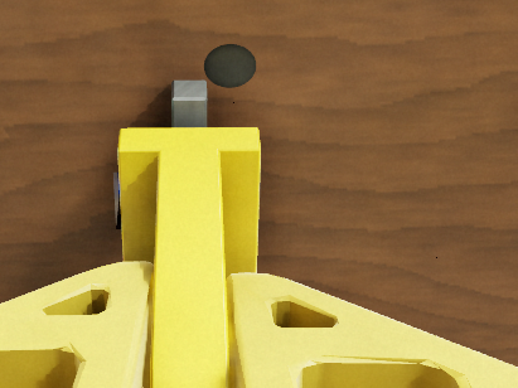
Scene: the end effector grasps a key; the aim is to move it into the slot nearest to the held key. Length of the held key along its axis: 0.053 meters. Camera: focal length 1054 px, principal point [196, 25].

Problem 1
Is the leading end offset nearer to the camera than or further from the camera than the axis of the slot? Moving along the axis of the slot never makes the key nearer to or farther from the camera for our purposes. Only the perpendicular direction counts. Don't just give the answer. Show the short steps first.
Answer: Leading end at [189, 135], slot at [187, 200]
Gap along the axis ≈ 0.7 mm
Pushed straight in, it lands at [189, 131]
Its miss has a component of 68.6 px nearer to the camera
Scale that way ≈ 6.47 px/mm
Offset = 68.6 / 6.47 = 10.6 mm
Final answer: Nearer
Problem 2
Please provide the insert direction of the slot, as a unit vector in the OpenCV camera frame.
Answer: [-0.01, -0.52, 0.86]
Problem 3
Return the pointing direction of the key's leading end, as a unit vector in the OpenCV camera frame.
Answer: [-0.01, -0.50, 0.86]
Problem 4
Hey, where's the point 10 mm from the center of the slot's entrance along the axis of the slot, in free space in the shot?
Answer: [186, 257]
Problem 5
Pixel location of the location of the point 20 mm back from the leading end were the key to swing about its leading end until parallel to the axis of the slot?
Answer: [189, 253]
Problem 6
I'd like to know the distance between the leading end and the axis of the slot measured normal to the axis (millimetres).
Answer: 10.6 mm
